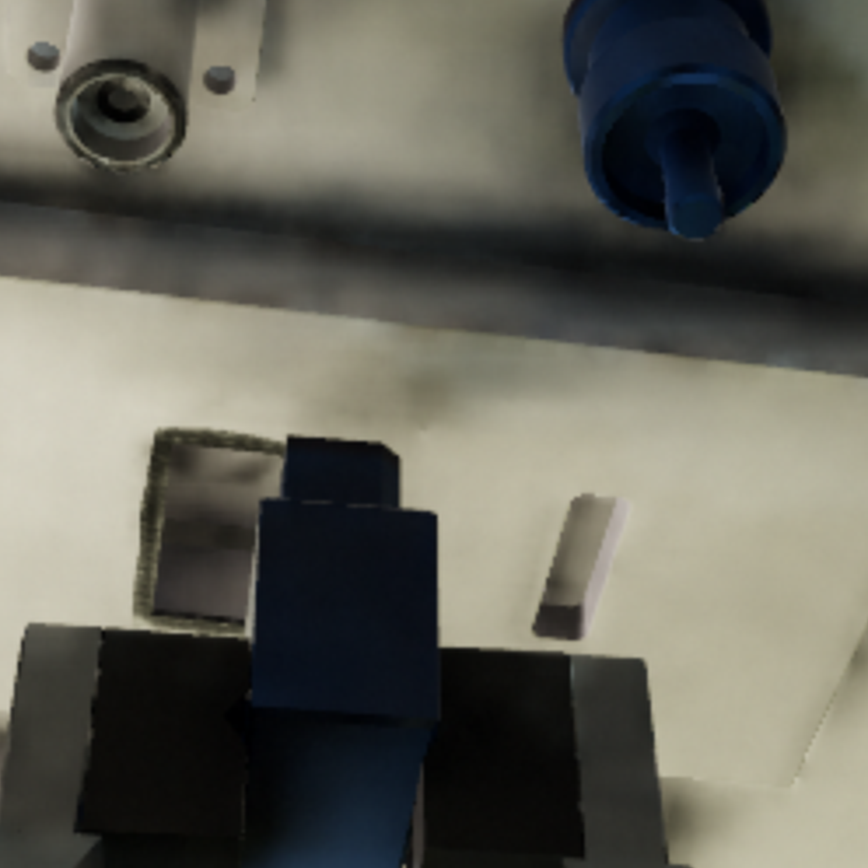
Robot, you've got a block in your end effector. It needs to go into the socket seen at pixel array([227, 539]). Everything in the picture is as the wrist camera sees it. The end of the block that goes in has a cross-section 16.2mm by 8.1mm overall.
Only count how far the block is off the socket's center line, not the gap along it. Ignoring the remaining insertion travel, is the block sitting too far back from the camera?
No.
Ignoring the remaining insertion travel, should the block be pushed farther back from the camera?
Yes.
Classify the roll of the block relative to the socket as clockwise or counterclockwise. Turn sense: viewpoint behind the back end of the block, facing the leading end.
Counterclockwise
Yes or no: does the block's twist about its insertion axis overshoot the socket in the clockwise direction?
No
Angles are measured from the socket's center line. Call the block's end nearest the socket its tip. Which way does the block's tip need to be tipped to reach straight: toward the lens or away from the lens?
Away from the lens, by 6°.
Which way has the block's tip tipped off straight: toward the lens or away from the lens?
Toward the lens, by 6°.
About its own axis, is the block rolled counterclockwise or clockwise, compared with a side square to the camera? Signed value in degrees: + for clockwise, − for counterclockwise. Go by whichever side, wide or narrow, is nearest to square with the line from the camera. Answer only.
5
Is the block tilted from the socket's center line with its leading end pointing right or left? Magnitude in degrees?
0°
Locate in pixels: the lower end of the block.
(333, 513)
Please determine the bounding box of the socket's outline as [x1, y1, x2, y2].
[152, 443, 303, 623]
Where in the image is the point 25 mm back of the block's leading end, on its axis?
(325, 812)
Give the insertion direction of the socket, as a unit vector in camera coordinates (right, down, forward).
[0.01, -0.71, 0.70]
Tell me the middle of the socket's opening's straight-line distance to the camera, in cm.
17.4 cm
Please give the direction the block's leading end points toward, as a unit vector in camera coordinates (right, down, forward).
[0.02, -0.78, 0.62]
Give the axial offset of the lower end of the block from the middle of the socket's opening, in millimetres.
12.3 mm
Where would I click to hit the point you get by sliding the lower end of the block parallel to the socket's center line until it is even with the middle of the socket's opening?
(335, 398)
